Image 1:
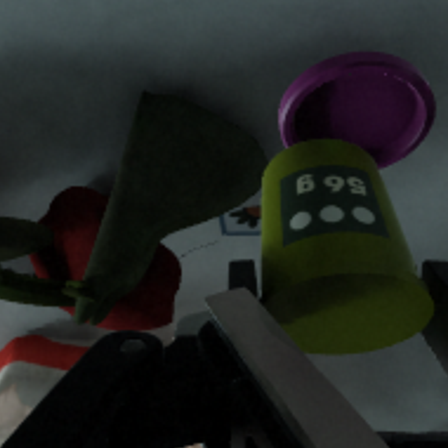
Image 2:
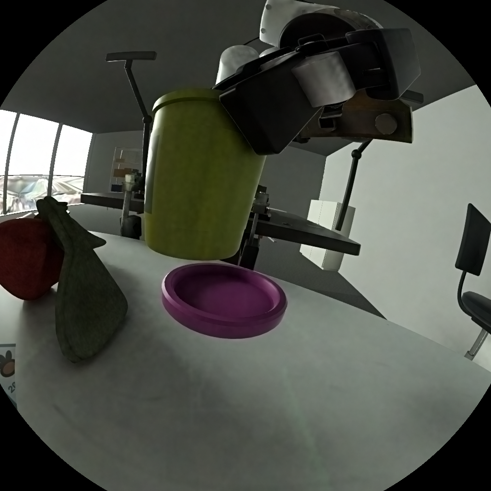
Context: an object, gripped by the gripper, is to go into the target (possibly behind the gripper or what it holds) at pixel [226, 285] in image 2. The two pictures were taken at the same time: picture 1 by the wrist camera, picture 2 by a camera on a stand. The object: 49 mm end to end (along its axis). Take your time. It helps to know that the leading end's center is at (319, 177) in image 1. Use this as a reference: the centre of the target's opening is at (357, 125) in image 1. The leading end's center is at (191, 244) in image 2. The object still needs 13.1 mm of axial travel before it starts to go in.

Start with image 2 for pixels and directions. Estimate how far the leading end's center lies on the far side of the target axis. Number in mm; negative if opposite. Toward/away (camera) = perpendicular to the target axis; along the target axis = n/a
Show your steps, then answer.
Image 2: leading end at (191, 244), target at (226, 285)
Image 1: leading end at (319, 177), target at (357, 125)
Let g be the gap along the axis, d the offset away from image 2's camera, and s the offset to the right in image 2
s ≈ -15.7 mm
In image 2 it looks 13.0 mm out along the axis: 0.9 g + 0.43 d + 0.05 s = 13.0
In image 1 it looks 13.6 mm out along the axis: 0.71 g - 0.55 d - 0.44 s = 13.6
Solving: g = 13.1 mm, d = 4.7 mm
Answer: 4.7
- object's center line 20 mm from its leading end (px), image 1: (325, 228)
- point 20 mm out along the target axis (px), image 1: (367, 171)
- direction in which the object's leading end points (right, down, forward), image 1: [0.00, -0.75, 0.66]
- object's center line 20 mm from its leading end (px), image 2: (198, 193)
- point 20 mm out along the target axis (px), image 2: (234, 235)
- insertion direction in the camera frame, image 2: [-0.18, 0.96, 0.23]
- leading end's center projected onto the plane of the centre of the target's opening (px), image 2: (188, 275)
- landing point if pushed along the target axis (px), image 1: (315, 147)
